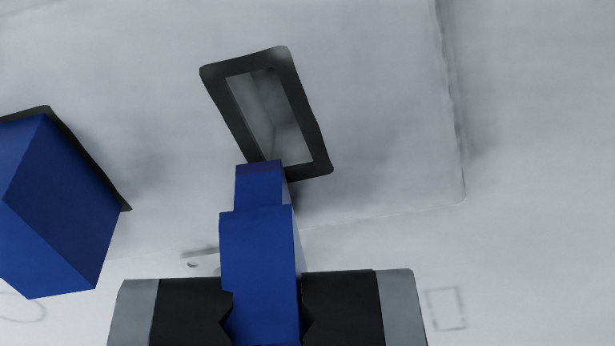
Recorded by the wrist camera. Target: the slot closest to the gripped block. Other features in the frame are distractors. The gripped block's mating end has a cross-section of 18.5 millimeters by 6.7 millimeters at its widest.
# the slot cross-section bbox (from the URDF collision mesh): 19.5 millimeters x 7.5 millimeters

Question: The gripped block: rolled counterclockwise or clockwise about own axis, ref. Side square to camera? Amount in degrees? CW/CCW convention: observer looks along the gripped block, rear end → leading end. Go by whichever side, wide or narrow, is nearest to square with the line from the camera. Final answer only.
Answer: counterclockwise, 10.2°
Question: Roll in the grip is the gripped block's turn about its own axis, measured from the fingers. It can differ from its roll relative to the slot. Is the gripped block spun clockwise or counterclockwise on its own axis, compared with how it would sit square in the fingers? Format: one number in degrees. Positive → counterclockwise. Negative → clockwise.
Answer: 6.9
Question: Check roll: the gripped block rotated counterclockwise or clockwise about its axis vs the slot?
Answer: clockwise
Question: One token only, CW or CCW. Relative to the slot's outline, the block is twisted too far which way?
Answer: CW
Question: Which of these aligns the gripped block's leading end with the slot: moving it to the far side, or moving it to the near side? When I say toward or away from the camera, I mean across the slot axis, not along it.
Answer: near side
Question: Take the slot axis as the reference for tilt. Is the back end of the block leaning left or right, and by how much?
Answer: Right, 4.0°
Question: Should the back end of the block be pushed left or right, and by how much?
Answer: Left, 4.0°
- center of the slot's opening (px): (272, 124)
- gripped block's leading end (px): (269, 202)
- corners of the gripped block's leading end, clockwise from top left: (235, 164), (281, 159), (299, 234), (259, 239)
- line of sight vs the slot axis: 42.8°
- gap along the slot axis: 3.3 mm
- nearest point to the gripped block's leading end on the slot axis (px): (270, 141)
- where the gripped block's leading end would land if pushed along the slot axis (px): (271, 186)
